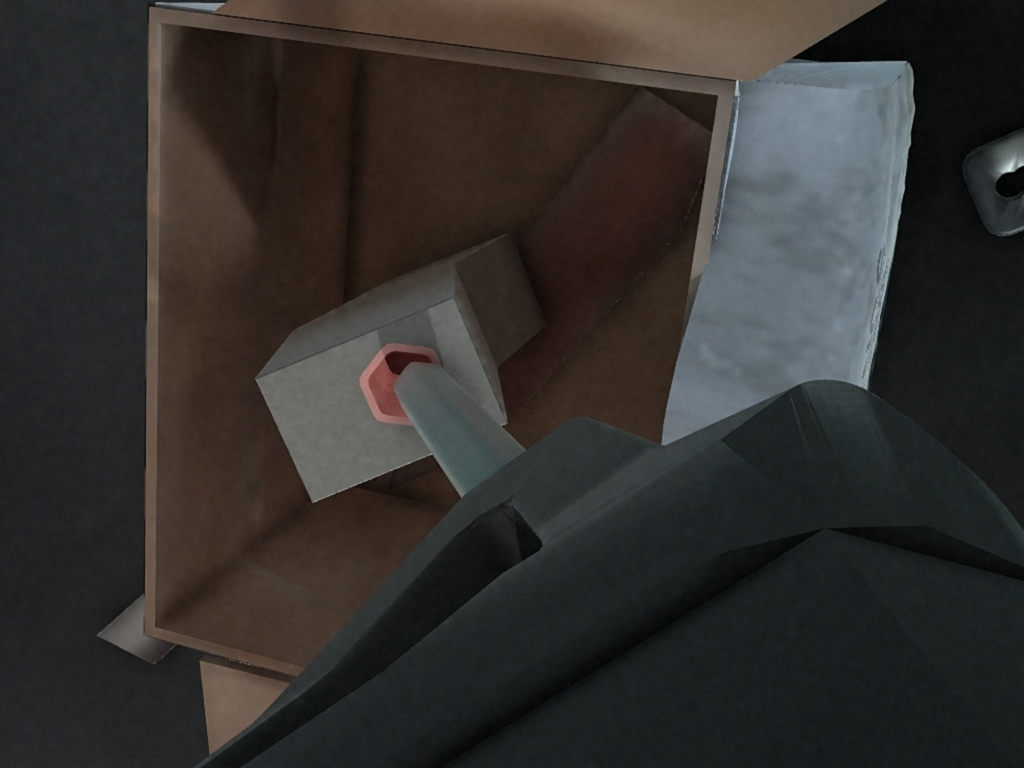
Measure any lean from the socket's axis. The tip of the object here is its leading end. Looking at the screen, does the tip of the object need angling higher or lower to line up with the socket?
Higher
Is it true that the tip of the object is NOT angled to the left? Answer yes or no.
no
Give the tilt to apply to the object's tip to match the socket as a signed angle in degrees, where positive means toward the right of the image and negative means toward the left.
+9°
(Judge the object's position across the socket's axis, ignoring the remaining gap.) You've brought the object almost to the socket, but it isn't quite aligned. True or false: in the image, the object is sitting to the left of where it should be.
False
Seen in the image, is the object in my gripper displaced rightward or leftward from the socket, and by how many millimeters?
Rightward, 2.6 mm
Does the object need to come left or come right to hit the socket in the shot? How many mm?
Left, 2.6 mm
